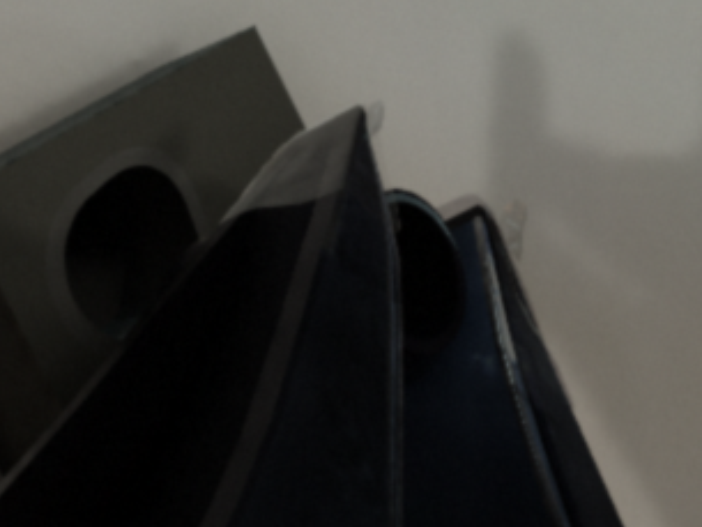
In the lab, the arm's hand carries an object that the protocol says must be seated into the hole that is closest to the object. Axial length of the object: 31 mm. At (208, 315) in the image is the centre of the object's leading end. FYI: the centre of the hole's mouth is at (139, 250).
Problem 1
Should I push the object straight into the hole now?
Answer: Not yet. Swing the object's tail end 6° toward the bottom of the picture and 4° nearer to the camera, pivoting on its leading end. Move the object 8 mm toward the top of the picture and 4 mm nearer to the camera. Then push it straight in.
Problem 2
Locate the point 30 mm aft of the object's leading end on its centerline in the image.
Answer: (409, 262)
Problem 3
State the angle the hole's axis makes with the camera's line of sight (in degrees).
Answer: 31°
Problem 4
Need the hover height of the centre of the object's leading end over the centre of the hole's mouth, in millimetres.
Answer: 7 mm
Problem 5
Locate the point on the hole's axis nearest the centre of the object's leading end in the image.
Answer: (172, 244)
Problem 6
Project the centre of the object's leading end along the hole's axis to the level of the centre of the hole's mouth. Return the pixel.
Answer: (173, 318)
